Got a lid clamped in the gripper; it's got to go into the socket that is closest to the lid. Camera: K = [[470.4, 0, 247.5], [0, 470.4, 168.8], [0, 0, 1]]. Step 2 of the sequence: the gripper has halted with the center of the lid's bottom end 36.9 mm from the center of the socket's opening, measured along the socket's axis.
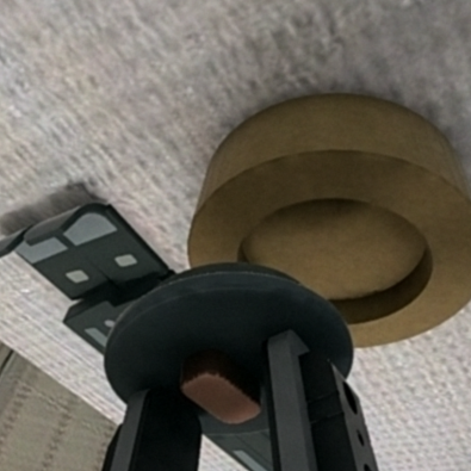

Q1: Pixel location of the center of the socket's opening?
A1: (331,269)
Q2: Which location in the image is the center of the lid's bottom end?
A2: (229,327)
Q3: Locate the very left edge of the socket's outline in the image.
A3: (236,262)
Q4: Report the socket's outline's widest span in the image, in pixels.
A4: 196 px
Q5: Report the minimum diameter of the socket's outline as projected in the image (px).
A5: 127 px
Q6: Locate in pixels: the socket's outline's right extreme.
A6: (430,277)
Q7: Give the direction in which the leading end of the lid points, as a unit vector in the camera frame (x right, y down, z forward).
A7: [-0.05, -0.55, 0.83]
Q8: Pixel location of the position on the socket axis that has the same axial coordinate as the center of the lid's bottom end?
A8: (335,372)
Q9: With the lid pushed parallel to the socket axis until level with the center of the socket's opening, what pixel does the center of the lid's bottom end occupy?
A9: (245,228)
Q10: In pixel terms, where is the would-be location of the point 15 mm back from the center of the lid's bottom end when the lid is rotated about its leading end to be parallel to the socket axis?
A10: (220,382)
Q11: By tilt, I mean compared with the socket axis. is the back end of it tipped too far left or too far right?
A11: right
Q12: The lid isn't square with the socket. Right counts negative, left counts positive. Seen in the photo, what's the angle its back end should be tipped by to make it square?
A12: 9°
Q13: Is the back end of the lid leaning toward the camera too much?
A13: Yes
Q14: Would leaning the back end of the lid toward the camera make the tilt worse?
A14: Yes
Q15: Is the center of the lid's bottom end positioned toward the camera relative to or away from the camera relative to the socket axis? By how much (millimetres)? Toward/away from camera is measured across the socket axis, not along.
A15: toward, 17.4 mm
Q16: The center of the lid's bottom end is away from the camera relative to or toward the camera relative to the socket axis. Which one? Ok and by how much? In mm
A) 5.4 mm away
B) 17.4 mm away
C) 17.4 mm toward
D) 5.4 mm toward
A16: C
